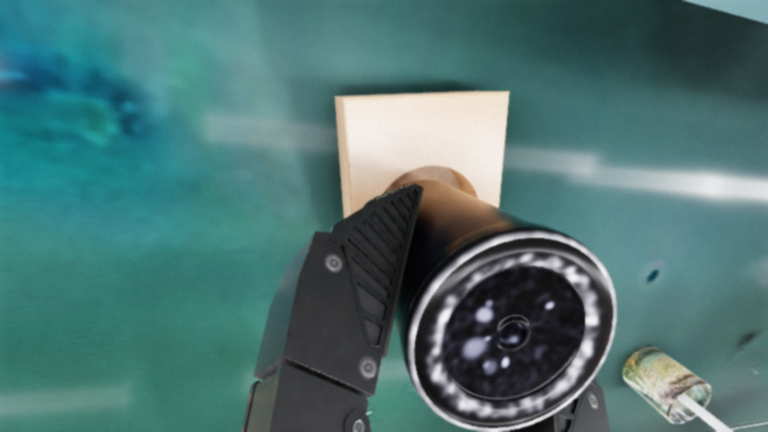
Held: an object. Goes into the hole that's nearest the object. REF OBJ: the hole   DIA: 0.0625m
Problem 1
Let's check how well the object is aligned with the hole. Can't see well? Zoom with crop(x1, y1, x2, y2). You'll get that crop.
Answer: crop(290, 40, 610, 360)
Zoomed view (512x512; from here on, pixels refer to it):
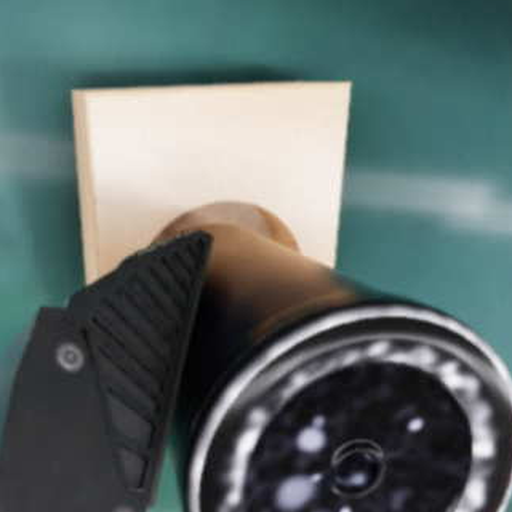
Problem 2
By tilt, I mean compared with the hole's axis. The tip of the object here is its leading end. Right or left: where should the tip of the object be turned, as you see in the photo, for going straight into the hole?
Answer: left
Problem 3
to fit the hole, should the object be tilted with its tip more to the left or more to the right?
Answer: left
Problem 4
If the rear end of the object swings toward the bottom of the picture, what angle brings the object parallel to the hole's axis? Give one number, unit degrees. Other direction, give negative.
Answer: +6
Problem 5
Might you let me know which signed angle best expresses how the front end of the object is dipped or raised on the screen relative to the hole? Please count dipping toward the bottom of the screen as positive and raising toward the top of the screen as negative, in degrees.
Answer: +6°
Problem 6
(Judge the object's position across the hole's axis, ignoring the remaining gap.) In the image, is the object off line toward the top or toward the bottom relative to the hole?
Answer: Toward the bottom
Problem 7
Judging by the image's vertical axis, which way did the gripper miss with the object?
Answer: Down
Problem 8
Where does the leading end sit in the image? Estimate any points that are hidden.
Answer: (210, 311)
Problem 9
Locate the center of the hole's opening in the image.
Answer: (221, 289)
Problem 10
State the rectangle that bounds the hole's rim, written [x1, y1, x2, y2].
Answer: [133, 200, 302, 369]
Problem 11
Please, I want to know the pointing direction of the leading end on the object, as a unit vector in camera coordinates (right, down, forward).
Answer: [-0.17, -0.24, 0.95]
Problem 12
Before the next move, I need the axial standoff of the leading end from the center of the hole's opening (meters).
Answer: 0.005
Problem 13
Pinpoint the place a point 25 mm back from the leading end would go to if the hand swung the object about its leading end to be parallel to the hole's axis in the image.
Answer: (238, 343)
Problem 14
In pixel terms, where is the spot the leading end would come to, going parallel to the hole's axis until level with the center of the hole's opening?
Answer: (205, 305)
